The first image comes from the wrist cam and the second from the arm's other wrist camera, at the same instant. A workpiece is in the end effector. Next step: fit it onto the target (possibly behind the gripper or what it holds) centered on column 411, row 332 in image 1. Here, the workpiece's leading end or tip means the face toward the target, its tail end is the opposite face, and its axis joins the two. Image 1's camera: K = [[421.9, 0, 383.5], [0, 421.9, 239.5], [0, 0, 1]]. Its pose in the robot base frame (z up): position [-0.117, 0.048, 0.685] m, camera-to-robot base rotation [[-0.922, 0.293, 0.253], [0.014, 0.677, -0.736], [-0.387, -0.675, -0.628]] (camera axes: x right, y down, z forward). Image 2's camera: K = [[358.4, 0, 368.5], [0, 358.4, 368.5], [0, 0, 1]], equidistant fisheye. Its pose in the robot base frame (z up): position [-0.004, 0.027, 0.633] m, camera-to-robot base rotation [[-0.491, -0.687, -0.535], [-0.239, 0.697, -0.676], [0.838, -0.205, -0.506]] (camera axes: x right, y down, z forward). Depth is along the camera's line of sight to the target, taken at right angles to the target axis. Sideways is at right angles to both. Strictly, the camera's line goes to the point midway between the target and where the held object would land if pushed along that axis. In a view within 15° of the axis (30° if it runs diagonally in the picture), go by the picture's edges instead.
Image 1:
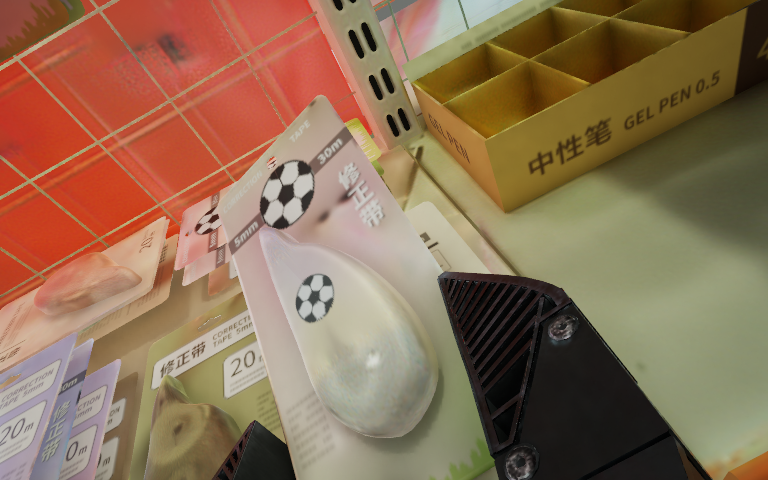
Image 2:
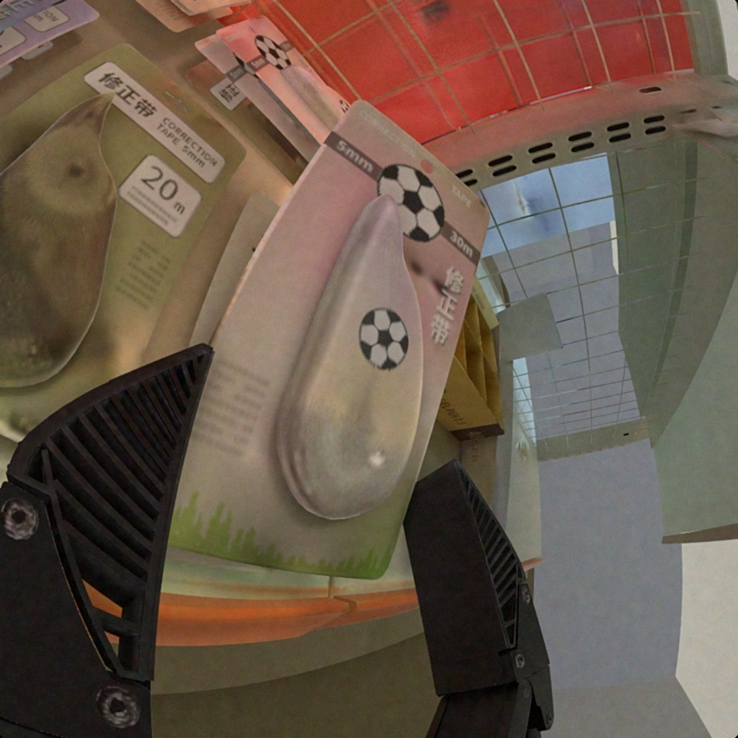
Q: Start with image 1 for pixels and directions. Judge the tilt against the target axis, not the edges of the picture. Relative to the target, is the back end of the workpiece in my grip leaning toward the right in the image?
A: No

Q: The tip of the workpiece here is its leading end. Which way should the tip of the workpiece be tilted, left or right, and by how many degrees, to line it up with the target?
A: Left, 20 degrees
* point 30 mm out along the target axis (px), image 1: (385, 293)
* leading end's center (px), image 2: (368, 313)
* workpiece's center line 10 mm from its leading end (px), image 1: (311, 275)
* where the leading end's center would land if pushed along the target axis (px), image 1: (379, 348)
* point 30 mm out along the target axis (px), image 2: (347, 354)
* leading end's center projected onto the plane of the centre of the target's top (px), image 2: (262, 350)

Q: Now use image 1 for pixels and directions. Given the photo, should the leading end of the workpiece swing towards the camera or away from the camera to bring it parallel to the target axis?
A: towards

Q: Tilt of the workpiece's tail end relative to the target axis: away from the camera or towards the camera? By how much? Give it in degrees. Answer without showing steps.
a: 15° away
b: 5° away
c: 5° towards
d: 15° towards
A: d
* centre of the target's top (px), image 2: (289, 370)
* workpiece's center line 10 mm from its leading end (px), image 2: (388, 307)

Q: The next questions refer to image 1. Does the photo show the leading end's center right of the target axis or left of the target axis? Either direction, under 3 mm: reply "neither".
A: left

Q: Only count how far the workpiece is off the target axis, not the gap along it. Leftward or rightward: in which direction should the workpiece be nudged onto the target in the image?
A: Rightward
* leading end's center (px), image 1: (328, 281)
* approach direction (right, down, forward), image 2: [-0.84, 0.20, 0.51]
